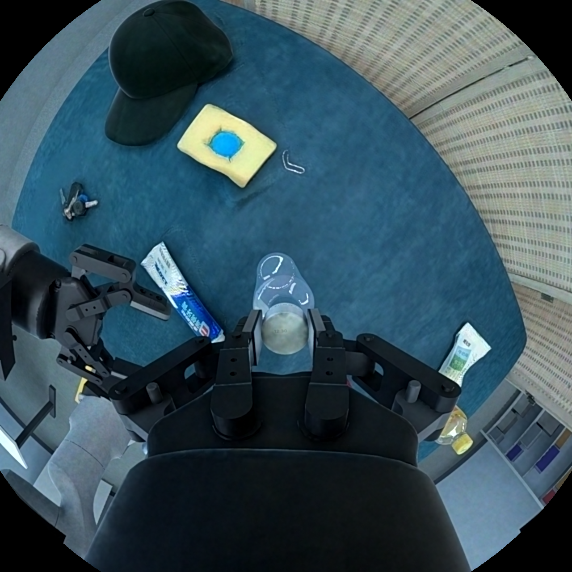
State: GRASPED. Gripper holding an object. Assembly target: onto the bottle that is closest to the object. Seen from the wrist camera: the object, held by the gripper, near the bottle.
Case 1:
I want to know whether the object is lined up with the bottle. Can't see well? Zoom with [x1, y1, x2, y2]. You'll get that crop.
[210, 270, 310, 370]
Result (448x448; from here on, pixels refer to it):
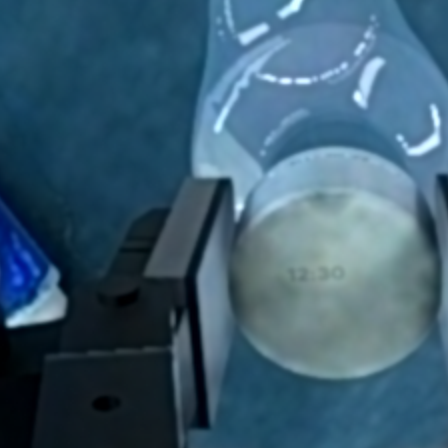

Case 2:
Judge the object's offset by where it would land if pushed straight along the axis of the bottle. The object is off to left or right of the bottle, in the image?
Left

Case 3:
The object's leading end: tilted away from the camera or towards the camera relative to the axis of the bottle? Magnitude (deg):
0°

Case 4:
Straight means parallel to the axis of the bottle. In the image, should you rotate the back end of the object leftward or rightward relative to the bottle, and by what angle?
Rightward, 5°

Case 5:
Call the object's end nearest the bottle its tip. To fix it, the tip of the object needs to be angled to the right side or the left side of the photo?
It needs to be angled to the left side.

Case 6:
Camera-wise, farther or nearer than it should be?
Nearer

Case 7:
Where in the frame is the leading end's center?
x=336, y=239

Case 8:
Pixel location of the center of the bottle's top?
x=341, y=212

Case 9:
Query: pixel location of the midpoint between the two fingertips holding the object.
x=335, y=251

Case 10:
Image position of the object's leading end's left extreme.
x=238, y=252

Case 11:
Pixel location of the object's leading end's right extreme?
x=435, y=224

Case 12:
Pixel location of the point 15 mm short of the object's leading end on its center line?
x=334, y=284

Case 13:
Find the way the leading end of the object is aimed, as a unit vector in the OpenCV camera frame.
[0.01, -0.29, 0.96]

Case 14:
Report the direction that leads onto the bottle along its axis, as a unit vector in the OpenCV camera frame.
[-0.07, -0.27, 0.96]

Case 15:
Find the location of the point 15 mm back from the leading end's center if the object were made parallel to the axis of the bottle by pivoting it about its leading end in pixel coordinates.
x=343, y=282

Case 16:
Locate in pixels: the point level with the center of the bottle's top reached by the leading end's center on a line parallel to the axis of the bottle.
x=329, y=200

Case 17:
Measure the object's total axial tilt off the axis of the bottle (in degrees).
5°
